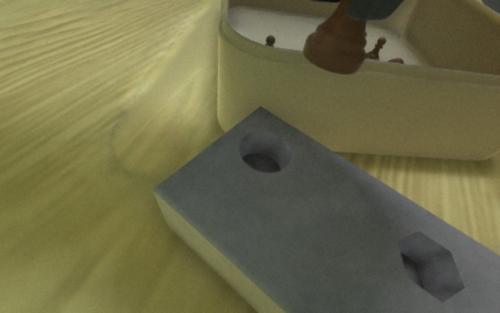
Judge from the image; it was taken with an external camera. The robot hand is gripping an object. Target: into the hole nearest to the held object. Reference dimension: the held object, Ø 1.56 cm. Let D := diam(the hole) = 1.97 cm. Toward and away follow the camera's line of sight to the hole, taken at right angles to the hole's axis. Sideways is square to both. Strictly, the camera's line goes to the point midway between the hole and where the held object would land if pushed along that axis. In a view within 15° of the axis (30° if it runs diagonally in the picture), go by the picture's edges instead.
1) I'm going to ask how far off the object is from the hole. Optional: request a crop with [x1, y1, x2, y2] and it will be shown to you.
[160, 10, 400, 250]
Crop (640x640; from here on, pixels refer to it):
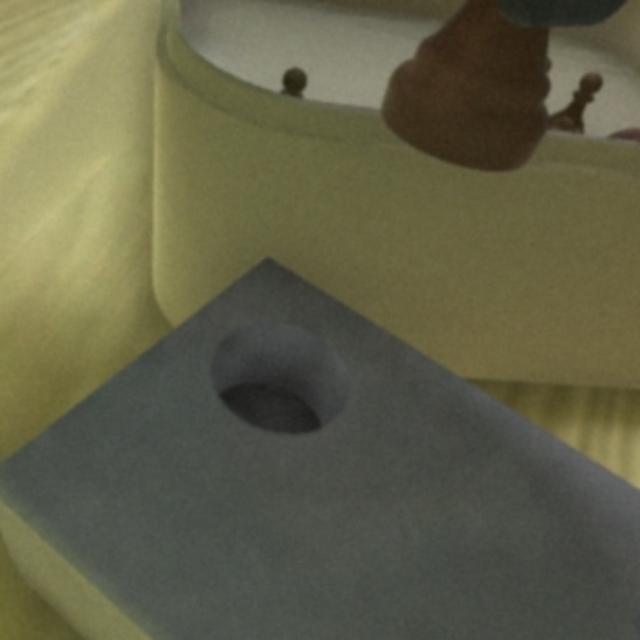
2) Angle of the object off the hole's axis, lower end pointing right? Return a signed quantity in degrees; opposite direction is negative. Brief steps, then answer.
Lower end at (452, 135)
10 mm back along its center line: (502, 23)
If it were straight, that would be at (500, 27)
The difference has a component of 1.6 px right
At about 11.67 px/mm, that's 1.6 / 11.67 = 0.1 mm
Its back end leans asin(0.1 / 10) = 1° that way, so its lower end points left
Final answer: -1
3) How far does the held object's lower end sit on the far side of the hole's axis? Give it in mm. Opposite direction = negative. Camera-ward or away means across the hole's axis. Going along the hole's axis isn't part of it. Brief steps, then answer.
Lower end at (452, 135), hole at (281, 374)
Gap along the axis ≈ 34.6 mm
Pushed straight in, it lands at (353, 358)
Its miss has a component of 40.1 px to the far side
Scale that way ≈ 5.26 px/mm
Offset = 40.1 / 5.26 = 7.6 mm
Final answer: +7.6
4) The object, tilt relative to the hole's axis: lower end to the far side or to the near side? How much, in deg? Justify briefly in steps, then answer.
If it were straight, the object would be seen about 65° from end-on
It's seen about 72° from end-on
Its back end leans 72 - 65 = 7° to the far side, so its lower end points to the near side
Final answer: 7° to the near side
